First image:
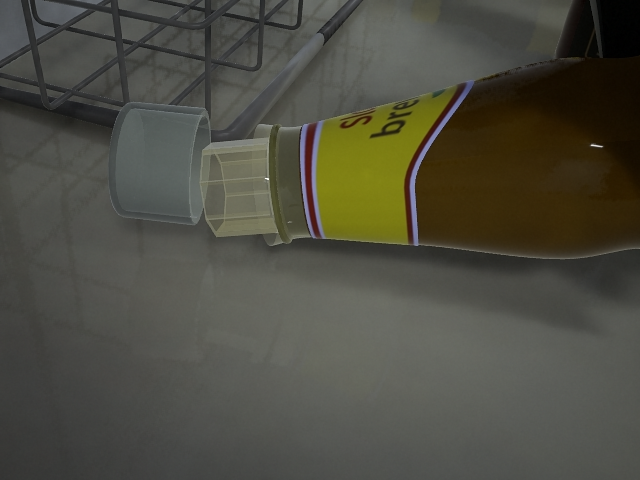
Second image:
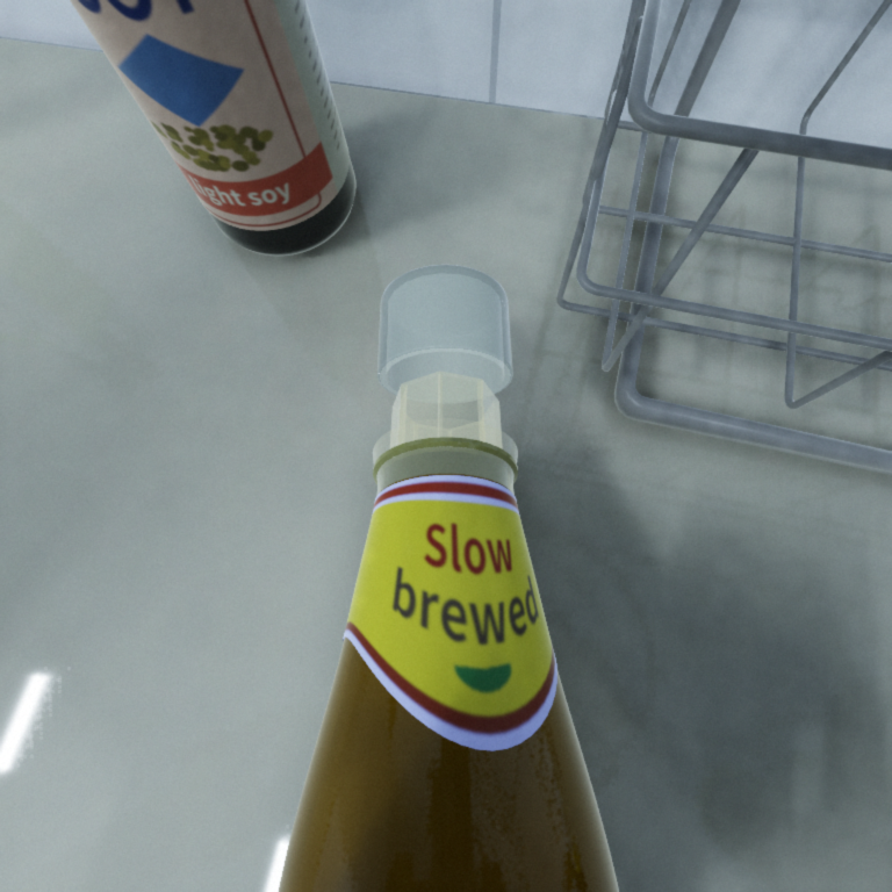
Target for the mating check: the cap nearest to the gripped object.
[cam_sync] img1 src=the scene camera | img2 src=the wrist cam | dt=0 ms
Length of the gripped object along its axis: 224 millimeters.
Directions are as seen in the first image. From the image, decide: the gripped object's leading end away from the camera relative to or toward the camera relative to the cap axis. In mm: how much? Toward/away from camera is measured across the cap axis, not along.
4 mm away
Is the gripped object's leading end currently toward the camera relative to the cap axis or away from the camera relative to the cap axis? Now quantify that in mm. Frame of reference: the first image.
4 mm away
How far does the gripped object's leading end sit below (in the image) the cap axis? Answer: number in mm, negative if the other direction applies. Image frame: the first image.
6
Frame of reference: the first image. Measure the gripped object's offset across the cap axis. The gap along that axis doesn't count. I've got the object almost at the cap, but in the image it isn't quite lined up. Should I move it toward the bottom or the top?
top
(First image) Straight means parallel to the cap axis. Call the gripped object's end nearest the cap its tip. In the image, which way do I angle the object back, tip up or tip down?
Tip up
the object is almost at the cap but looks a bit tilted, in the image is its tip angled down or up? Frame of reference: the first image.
its tip is angled down.
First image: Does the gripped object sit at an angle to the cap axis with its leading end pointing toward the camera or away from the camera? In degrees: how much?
7° away
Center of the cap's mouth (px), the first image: (200, 167)
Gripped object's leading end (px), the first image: (213, 189)
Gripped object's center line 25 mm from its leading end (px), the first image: (302, 182)
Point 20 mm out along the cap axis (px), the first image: (273, 174)
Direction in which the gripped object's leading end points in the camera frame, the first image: [-0.99, 0.07, 0.13]
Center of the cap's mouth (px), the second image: (445, 379)
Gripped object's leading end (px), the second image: (445, 404)
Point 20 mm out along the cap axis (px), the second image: (445, 460)
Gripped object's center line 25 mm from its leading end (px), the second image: (445, 497)
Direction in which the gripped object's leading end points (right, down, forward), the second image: [-0.01, -0.87, 0.49]
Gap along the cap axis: 4 mm
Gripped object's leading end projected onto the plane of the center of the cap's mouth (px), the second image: (445, 390)
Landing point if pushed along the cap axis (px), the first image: (200, 188)
